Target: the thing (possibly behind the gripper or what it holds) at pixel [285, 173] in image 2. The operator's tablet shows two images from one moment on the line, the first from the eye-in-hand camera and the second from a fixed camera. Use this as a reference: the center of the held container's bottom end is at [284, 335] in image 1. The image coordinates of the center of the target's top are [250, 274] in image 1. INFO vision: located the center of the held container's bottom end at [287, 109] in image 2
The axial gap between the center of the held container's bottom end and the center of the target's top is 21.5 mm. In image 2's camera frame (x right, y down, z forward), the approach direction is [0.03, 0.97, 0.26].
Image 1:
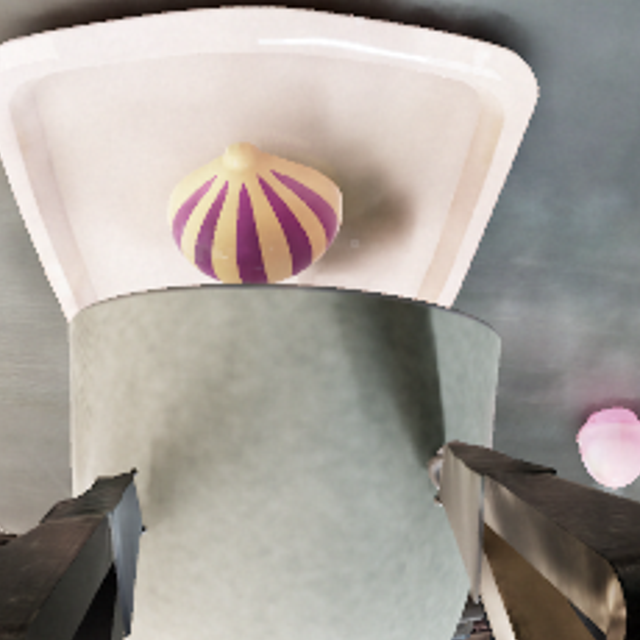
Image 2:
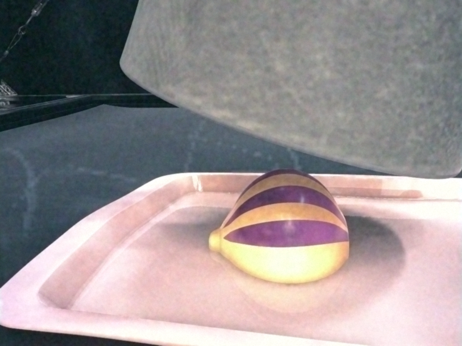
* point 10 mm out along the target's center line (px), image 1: [248, 301]
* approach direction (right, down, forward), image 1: [0.02, -0.95, 0.32]
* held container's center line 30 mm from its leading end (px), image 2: [315, 28]
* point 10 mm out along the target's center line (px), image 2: [285, 146]
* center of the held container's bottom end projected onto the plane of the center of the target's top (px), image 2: [287, 166]
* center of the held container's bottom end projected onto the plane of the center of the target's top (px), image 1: [285, 274]
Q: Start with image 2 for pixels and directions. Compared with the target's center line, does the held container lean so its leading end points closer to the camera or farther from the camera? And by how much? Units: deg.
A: farther, 2 degrees
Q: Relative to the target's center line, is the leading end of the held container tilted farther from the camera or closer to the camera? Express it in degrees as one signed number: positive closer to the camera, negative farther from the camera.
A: -2
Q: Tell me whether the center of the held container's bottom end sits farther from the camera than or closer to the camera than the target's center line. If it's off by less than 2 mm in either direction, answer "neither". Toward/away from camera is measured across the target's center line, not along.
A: farther
